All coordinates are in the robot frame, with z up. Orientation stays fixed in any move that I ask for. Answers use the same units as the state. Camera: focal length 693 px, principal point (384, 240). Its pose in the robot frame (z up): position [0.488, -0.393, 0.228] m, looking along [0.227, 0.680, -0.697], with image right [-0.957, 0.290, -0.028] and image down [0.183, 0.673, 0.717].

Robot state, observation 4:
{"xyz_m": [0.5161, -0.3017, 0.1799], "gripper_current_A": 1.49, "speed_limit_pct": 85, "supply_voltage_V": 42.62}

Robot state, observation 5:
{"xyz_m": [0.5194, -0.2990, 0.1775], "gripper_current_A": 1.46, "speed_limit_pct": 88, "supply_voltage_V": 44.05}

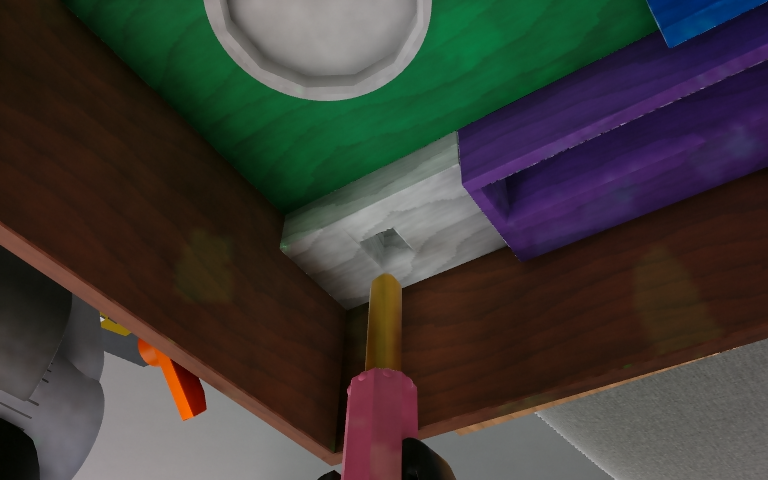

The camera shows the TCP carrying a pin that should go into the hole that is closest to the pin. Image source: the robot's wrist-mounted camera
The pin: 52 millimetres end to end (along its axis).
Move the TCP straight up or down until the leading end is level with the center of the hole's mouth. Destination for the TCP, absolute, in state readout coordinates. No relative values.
[0.5194, -0.2990, 0.1686]

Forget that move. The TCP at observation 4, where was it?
[0.5161, -0.3017, 0.1799]

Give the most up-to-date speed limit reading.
88%

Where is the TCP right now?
[0.5194, -0.2990, 0.1775]
